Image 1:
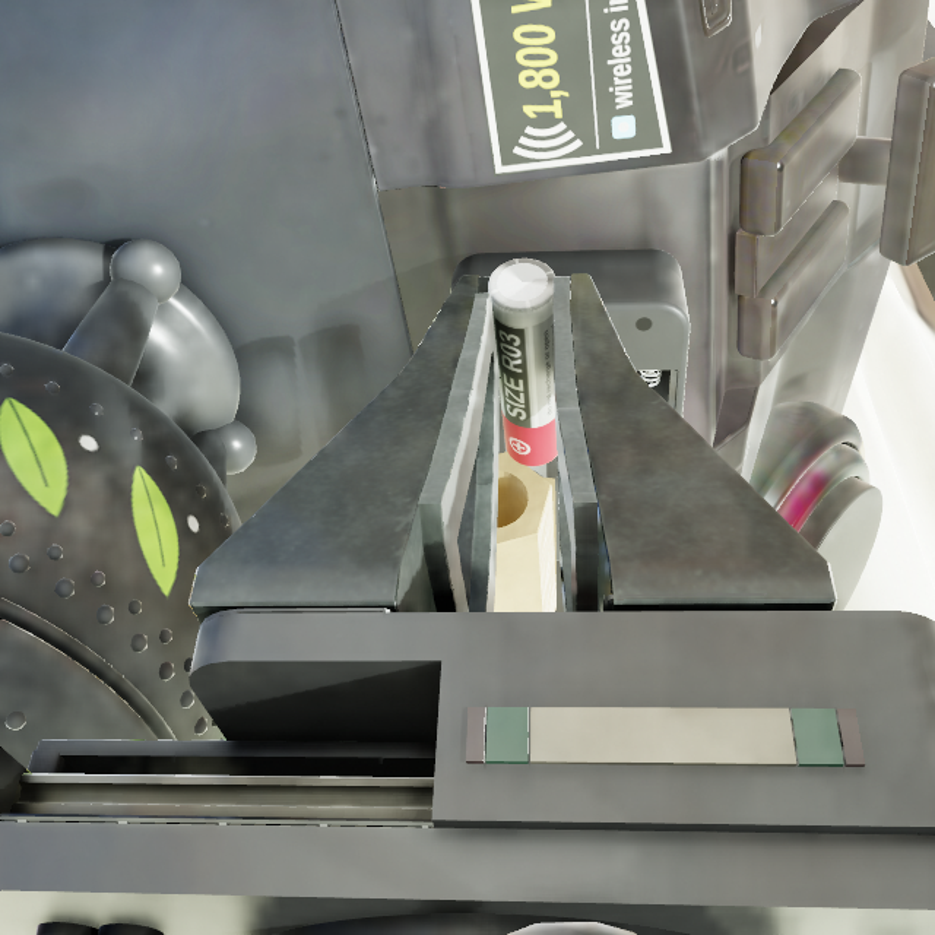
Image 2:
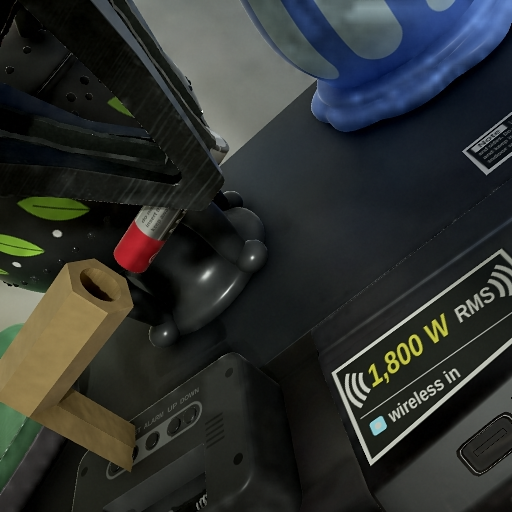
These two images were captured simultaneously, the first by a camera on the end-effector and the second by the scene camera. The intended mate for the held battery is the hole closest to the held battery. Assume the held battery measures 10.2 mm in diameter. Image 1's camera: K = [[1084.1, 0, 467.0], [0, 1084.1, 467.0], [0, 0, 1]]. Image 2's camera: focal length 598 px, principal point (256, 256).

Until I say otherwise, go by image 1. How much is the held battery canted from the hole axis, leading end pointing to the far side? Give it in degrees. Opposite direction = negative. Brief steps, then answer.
If it were straight, the held battery would be seen about 36° from end-on
It's seen about 34° from end-on
Its back end leans 36 - 34 = 2° to the near side, so its leading end points to the far side
=> 2

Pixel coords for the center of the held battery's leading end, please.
(534, 448)

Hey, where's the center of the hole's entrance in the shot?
(493, 498)

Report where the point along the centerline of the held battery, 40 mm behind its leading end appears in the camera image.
(523, 301)

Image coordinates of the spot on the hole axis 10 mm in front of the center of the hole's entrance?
(489, 469)

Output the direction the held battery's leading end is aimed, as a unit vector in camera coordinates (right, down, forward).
[0.09, 0.54, 0.84]

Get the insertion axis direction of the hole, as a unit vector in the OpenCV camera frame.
[0.09, 0.58, 0.81]

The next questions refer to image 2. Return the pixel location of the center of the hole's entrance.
(100, 284)

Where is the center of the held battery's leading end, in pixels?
(127, 264)

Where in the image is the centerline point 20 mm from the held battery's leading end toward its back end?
(163, 210)

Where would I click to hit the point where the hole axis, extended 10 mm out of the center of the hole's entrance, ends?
(117, 261)

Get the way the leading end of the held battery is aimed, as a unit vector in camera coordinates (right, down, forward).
[-0.57, 0.71, 0.41]

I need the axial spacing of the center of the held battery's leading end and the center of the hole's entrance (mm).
16.3 mm

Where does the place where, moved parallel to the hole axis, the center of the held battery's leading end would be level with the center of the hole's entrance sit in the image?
(98, 302)

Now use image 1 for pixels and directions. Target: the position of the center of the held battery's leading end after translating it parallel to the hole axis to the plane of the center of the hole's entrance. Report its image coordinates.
(537, 497)
